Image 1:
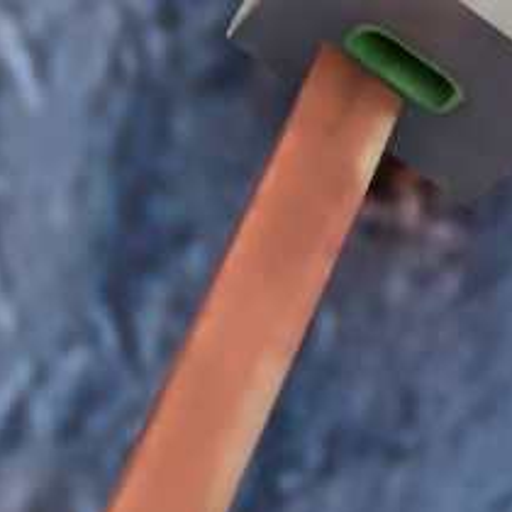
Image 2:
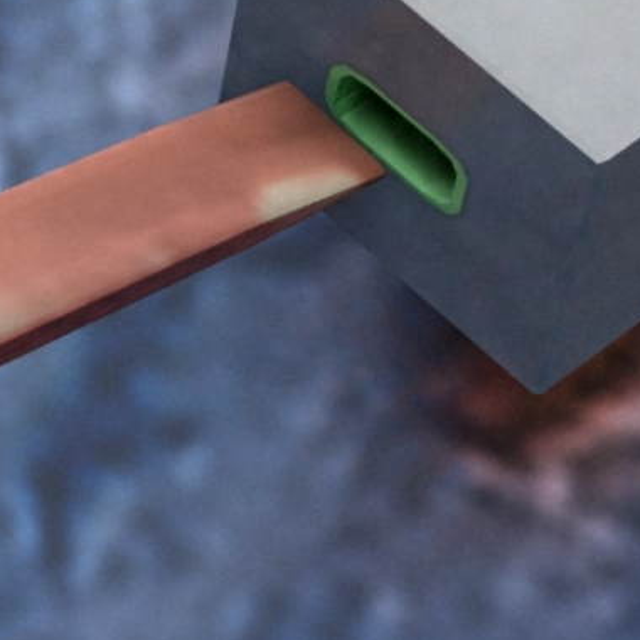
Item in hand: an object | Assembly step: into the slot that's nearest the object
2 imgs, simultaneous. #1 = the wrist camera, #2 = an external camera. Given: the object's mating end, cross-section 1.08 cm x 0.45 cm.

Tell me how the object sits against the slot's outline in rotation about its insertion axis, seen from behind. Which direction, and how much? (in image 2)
Clockwise, 2 degrees

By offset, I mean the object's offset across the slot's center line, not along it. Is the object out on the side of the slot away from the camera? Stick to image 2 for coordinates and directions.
Yes

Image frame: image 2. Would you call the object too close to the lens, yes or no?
No

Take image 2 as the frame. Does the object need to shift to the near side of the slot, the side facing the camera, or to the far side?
near

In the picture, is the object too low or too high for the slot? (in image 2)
It's too high in the picture.

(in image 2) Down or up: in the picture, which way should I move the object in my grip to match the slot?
down

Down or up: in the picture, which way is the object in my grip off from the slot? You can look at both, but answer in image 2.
up

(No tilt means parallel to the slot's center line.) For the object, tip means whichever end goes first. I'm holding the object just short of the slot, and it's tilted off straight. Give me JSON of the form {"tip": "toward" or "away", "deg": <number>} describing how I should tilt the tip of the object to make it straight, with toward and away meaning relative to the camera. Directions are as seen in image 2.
{"tip": "toward", "deg": 13}

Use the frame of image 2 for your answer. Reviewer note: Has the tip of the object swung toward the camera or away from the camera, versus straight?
The tip has swung 13° away from the camera.

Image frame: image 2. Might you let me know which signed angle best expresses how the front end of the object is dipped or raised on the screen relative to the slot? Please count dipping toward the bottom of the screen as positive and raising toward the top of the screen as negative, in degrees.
+7°

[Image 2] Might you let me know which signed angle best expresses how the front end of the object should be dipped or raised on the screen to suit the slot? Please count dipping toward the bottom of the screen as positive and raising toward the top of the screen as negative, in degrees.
-7°

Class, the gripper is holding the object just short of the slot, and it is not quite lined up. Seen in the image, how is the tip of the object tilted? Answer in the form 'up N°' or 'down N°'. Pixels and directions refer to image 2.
down 7°
